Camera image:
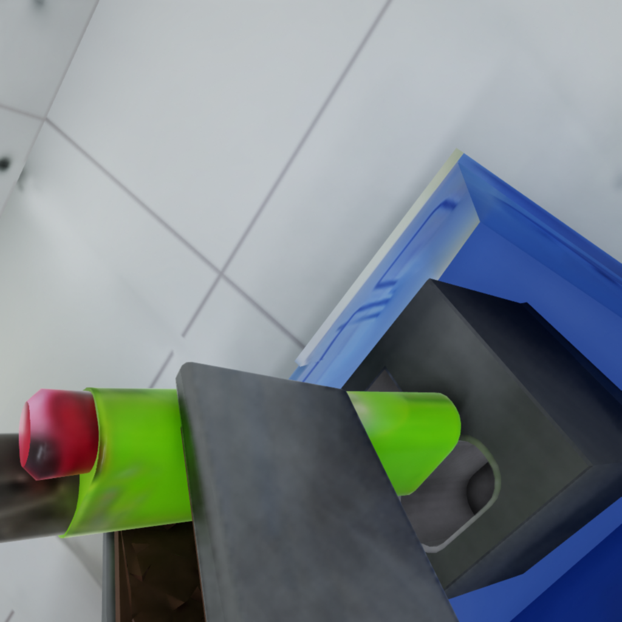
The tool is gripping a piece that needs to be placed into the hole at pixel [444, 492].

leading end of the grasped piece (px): [422, 442]
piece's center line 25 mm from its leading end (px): [331, 447]
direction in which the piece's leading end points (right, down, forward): [0.79, 0.11, 0.61]
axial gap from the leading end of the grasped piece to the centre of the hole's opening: 7.2 mm
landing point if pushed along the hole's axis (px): [442, 441]
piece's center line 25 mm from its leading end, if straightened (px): [337, 445]

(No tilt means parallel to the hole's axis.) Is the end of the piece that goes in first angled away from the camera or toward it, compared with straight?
toward

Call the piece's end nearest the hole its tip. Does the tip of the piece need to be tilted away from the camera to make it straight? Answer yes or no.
yes

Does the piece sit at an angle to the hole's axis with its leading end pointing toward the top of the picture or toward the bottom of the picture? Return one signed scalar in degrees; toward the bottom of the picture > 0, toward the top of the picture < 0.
0

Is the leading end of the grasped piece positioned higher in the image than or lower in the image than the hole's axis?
higher
